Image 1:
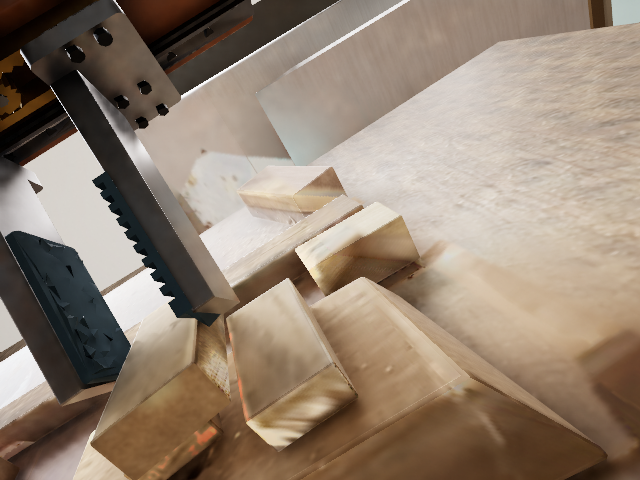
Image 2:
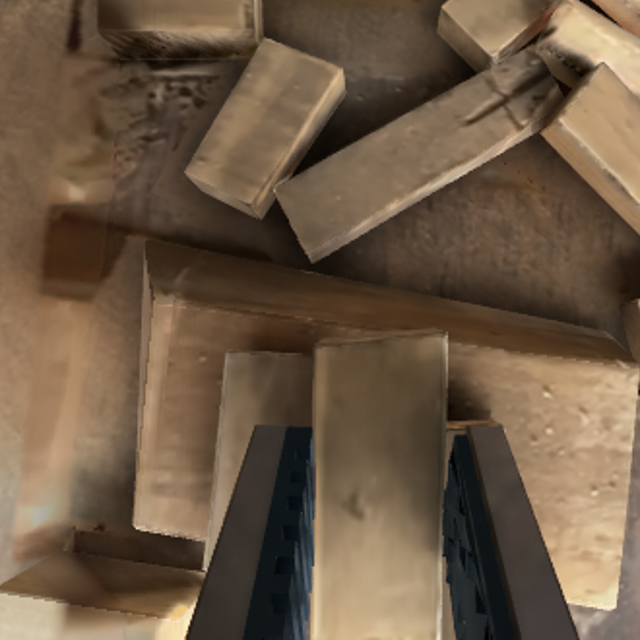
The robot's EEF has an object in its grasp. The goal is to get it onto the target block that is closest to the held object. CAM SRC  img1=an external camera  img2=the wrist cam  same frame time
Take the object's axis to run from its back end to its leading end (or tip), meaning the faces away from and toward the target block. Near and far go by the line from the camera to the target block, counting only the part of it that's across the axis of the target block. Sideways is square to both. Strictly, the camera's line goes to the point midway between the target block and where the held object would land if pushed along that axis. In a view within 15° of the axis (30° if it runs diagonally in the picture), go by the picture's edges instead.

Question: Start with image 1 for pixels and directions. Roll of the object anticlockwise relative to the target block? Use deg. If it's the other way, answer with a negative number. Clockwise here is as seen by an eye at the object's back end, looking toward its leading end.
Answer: 2
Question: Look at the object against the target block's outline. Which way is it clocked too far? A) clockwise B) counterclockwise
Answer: B
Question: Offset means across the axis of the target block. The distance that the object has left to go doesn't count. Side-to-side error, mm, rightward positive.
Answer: -20.4 mm
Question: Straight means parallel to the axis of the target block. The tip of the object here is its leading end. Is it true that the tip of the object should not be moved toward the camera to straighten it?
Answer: Yes
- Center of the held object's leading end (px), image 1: [192, 370]
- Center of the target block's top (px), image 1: [270, 336]
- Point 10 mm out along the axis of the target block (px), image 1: [250, 312]
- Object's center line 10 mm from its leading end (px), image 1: [167, 344]
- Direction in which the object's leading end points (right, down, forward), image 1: [0.52, 0.79, 0.34]
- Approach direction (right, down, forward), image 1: [0.45, 0.75, 0.48]
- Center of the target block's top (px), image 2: [272, 459]
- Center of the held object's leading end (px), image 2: [376, 464]
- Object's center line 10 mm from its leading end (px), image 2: [377, 485]
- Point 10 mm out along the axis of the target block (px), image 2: [260, 470]
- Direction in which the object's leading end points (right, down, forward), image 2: [-0.04, 0.02, 1.00]
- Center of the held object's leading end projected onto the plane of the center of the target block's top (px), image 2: [376, 459]
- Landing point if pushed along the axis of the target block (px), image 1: [205, 382]
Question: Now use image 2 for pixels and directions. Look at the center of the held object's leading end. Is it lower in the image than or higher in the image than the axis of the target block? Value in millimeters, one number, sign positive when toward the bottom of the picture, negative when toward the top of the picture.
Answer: 0.0
